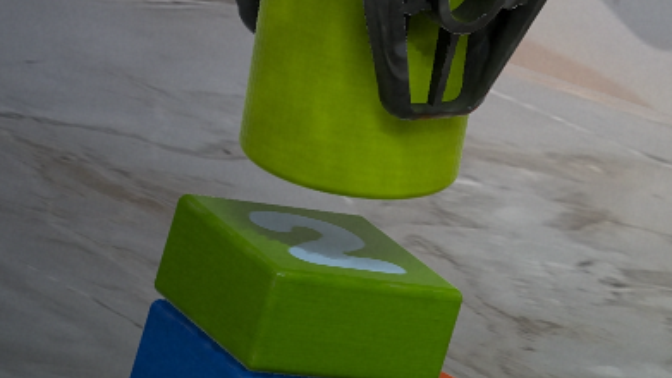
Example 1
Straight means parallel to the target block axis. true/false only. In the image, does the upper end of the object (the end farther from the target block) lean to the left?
true
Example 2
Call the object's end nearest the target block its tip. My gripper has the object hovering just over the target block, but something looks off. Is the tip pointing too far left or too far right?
Too far right.
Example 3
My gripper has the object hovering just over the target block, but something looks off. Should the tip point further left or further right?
Further left.
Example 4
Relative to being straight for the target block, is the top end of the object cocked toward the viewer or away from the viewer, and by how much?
Toward the viewer, 5°
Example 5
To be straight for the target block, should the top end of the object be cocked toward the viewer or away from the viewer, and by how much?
Away from the viewer, 5°
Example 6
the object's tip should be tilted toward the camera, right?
yes
